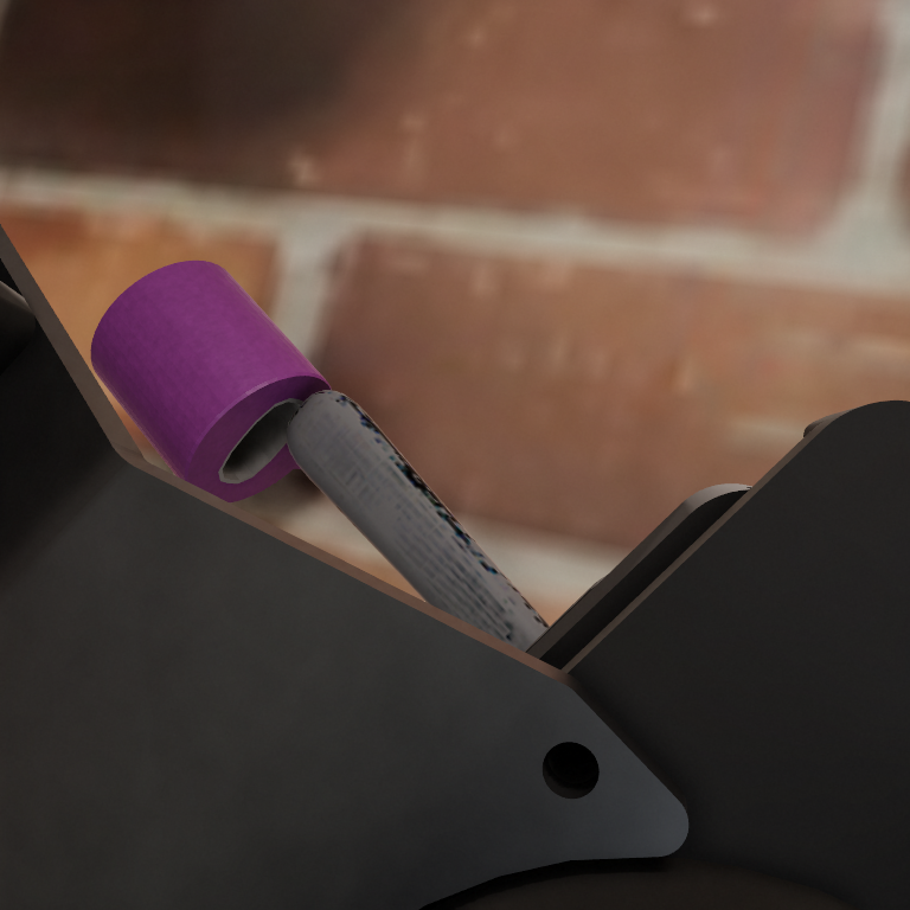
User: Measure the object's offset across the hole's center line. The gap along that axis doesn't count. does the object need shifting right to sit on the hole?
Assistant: no
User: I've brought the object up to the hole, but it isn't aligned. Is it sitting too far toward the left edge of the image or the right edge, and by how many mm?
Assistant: The right edge, 9.5 mm
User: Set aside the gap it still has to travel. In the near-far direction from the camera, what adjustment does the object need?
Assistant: Move it farther from the camera.
